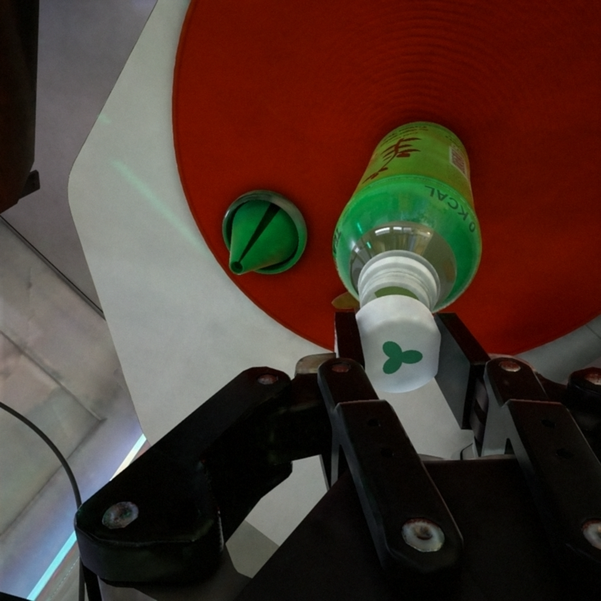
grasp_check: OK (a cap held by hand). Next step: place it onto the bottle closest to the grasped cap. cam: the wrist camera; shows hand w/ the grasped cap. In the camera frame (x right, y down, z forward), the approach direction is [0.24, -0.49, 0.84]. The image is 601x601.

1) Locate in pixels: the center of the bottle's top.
[394, 311]

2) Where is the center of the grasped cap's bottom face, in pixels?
[391, 331]

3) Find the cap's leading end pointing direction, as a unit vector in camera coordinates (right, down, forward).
[0.01, -0.45, 0.89]

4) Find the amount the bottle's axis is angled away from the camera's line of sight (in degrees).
31 degrees

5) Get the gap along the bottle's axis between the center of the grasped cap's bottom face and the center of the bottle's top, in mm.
12 mm

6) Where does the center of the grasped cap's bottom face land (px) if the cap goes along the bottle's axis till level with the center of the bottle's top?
[394, 315]

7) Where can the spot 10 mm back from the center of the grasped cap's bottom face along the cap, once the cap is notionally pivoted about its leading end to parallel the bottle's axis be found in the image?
[389, 347]

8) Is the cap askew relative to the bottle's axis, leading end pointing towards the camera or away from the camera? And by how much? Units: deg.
Away, 4 degrees

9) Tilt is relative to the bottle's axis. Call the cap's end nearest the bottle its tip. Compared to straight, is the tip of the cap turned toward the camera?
No

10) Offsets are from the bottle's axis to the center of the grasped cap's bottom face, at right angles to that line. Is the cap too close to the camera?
No.

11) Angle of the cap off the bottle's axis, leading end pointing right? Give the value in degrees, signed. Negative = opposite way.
-13

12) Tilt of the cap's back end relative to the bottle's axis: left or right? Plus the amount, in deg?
Right, 13 degrees
